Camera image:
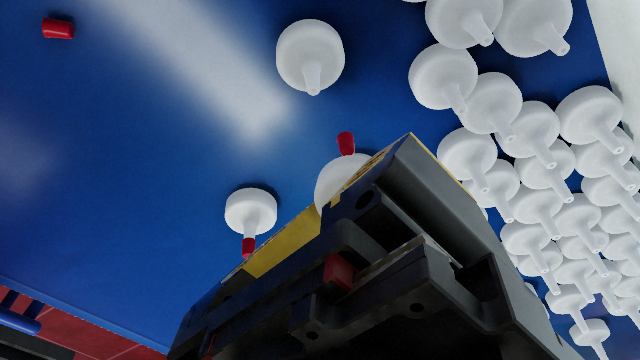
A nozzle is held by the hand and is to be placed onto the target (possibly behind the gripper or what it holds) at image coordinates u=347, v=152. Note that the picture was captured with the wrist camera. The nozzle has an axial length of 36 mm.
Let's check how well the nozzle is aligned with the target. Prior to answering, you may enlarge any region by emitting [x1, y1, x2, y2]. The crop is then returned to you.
[300, 130, 430, 260]
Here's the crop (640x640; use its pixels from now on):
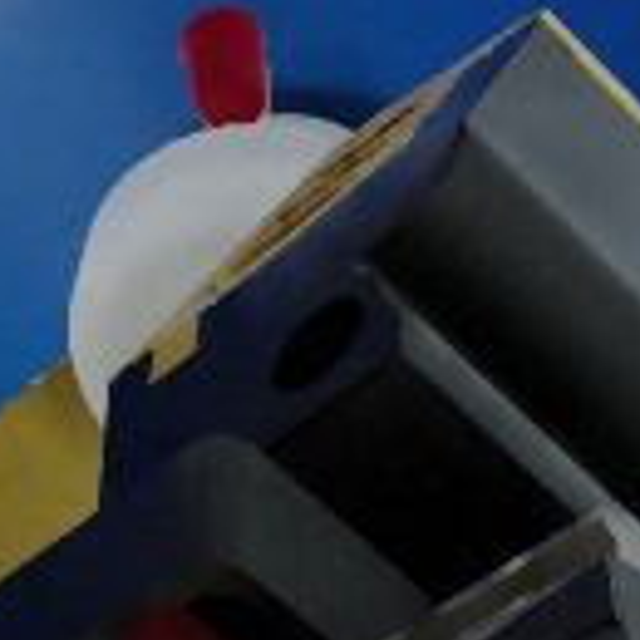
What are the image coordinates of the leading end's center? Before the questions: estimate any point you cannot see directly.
(267, 284)
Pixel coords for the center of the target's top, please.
(234, 108)
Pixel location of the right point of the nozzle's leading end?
(455, 268)
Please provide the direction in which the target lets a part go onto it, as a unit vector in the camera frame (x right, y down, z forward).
[-0.06, -0.67, 0.74]
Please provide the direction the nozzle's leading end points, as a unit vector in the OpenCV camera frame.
[0.14, -0.53, 0.84]
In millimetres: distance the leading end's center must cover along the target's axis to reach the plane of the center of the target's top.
22 mm
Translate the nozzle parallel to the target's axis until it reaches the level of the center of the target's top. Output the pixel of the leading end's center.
(238, 123)
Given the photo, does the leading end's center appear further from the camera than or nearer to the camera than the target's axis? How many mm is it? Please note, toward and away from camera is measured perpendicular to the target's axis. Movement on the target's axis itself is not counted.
2 mm further
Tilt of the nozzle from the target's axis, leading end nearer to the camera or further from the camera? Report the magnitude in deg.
12 degrees further
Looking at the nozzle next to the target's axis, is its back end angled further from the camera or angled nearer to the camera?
Nearer
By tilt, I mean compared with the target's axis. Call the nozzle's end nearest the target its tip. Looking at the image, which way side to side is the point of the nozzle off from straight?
Right
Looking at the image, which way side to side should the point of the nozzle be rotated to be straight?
Left
